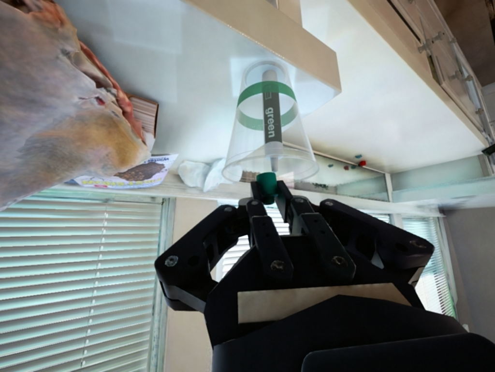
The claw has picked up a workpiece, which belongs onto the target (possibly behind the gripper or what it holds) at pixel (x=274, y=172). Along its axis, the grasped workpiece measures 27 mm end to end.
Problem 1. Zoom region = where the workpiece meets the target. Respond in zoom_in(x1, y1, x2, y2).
zoom_in(220, 130, 320, 230)
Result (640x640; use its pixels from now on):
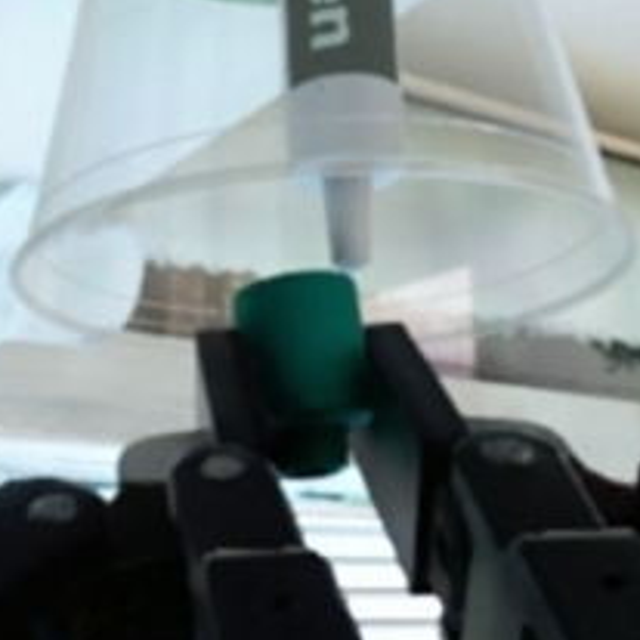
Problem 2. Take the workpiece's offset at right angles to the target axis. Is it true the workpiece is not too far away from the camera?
Yes
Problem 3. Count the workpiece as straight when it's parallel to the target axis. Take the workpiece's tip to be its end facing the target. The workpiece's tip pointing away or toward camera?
away
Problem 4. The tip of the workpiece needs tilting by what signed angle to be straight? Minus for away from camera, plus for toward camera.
+4°
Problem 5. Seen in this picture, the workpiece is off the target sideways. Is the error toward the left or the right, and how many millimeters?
Toward the left, 8.6 mm
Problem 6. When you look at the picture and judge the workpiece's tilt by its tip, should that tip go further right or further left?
The tip should go further right.
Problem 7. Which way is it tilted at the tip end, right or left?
left
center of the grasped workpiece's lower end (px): (293, 289)
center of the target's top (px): (351, 272)
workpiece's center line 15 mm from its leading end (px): (303, 389)
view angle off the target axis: 73°
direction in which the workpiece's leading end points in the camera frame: [-0.07, -0.95, 0.30]
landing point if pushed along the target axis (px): (292, 269)
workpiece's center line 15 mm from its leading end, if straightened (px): (297, 391)
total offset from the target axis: 9.2 mm
